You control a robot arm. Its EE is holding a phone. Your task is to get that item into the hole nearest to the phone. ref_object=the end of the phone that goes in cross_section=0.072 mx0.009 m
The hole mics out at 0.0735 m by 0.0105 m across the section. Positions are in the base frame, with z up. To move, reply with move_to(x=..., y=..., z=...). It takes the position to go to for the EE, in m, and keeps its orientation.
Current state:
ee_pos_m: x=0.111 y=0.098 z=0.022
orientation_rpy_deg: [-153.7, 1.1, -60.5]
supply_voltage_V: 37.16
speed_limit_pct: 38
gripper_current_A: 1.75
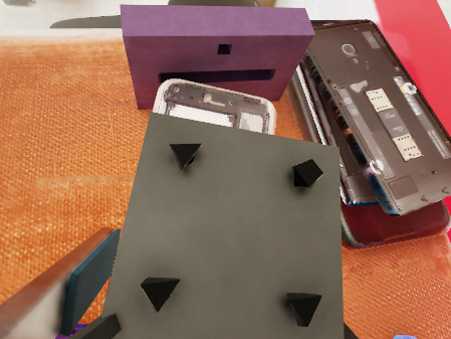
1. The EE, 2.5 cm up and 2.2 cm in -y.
move_to(x=0.111, y=0.076, z=0.047)
